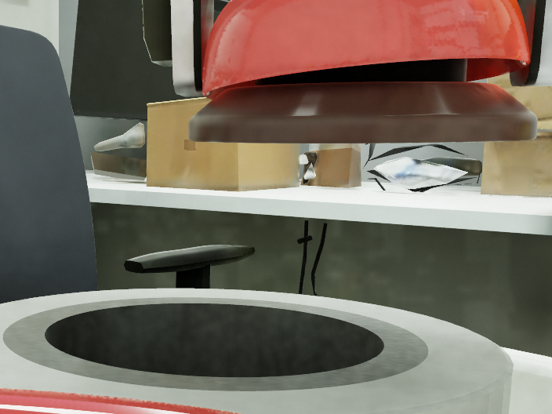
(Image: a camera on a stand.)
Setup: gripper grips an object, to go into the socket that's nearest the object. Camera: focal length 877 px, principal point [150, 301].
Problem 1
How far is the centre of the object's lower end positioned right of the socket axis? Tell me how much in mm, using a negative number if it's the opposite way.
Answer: 29

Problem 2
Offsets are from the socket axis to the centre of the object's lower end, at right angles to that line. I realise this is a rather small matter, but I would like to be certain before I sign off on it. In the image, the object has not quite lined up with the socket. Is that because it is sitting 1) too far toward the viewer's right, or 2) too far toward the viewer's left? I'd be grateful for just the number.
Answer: 1

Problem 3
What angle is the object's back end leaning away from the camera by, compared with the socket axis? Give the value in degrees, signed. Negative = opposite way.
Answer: -1

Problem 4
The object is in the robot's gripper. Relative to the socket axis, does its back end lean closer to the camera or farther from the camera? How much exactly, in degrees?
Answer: 1° closer

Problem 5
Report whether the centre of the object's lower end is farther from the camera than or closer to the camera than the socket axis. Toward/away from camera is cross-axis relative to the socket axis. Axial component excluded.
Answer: farther

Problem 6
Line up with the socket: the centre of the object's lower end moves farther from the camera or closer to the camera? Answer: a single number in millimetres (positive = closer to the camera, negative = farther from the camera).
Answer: 5
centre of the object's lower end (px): [355, 139]
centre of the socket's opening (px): [212, 333]
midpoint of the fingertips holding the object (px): [357, 121]
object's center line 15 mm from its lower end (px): [357, 67]
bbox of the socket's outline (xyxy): [45, 303, 383, 377]
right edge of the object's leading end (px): [530, 138]
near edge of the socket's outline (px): [195, 376]
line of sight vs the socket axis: 78°
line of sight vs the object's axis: 89°
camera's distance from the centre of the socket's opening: 19.8 cm
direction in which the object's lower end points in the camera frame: [0.01, 0.98, 0.20]
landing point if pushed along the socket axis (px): [343, 335]
